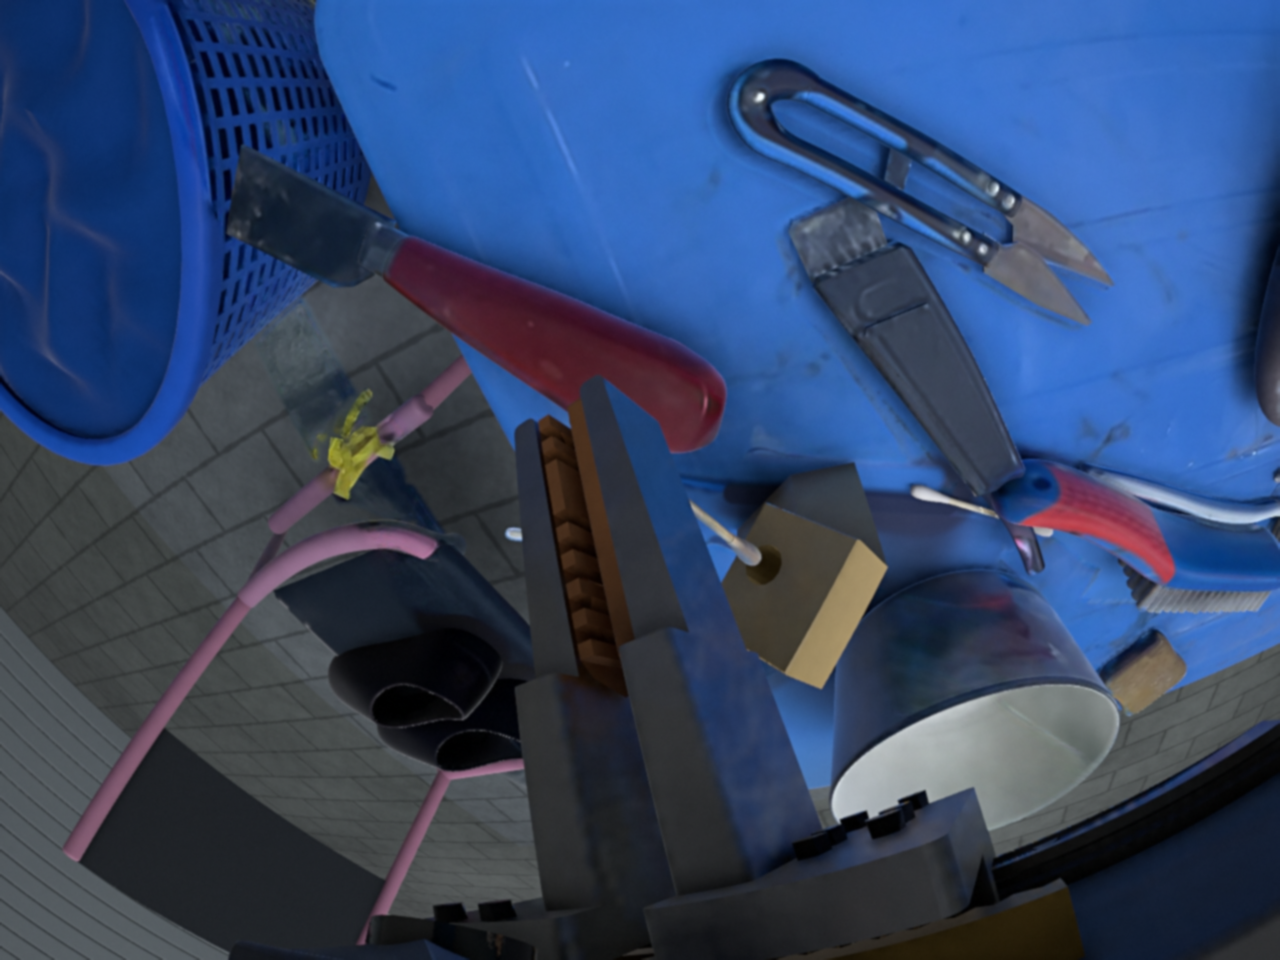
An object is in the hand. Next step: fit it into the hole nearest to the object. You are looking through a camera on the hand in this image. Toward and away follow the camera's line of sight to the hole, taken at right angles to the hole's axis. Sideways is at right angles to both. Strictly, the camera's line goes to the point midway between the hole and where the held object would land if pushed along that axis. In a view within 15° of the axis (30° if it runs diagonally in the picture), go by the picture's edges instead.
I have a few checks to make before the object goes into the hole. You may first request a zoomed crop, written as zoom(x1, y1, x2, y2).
zoom(640, 460, 830, 650)
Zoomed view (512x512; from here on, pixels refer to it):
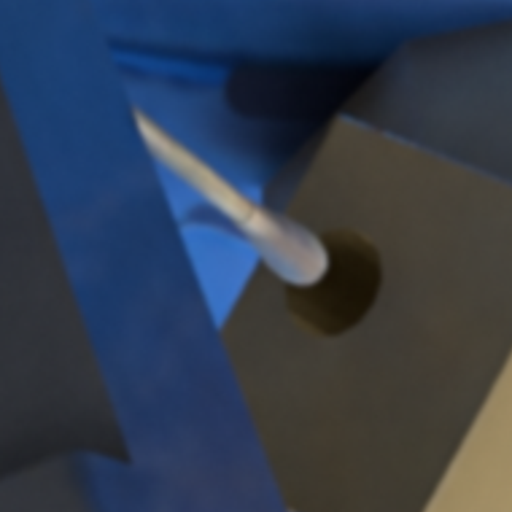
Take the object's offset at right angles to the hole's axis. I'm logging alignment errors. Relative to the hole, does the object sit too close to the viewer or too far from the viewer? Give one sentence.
It sits too close to the viewer.
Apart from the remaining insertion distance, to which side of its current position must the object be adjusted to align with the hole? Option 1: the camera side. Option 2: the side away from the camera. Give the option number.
2
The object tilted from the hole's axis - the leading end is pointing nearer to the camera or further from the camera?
Further
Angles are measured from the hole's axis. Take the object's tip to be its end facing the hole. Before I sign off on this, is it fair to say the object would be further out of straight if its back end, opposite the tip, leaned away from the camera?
No
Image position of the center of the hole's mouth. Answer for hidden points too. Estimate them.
[332, 282]
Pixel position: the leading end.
[312, 267]
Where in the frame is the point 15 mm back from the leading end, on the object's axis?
[240, 210]
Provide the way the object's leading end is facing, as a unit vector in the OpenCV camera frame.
[0.53, 0.41, 0.74]
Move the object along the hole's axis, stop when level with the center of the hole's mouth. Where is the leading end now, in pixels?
[350, 293]
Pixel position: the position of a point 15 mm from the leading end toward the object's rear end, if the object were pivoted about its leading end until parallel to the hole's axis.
[218, 205]
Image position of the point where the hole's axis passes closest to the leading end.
[293, 256]
